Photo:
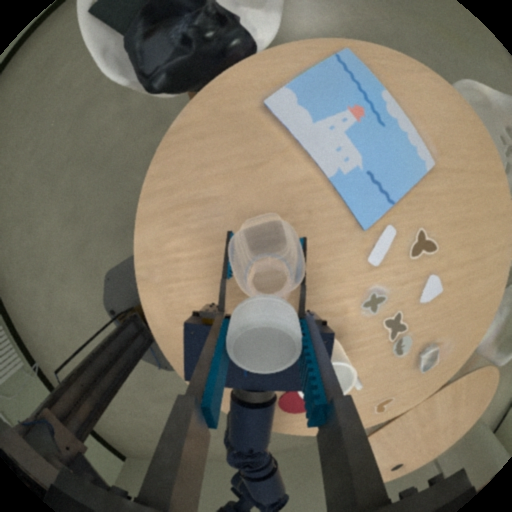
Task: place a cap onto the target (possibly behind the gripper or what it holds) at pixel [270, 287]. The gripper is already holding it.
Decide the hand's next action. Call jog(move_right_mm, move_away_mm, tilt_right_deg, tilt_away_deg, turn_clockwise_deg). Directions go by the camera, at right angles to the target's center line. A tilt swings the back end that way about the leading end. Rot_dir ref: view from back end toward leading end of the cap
jog(3.7, -7.5, 0, -6, 0)

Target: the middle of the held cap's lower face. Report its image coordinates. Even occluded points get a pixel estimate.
(264, 320)

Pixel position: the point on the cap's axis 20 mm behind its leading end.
(264, 348)

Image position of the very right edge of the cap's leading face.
(296, 319)

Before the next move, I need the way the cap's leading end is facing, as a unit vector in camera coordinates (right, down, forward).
[0.03, -0.33, 0.94]

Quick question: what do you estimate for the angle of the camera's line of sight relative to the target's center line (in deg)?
22 deg

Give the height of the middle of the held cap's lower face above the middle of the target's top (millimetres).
25.9 mm

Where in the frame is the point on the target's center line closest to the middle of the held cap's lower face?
(271, 307)

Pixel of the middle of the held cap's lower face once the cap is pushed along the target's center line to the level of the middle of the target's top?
(264, 299)

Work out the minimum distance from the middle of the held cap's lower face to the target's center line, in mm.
8.4 mm
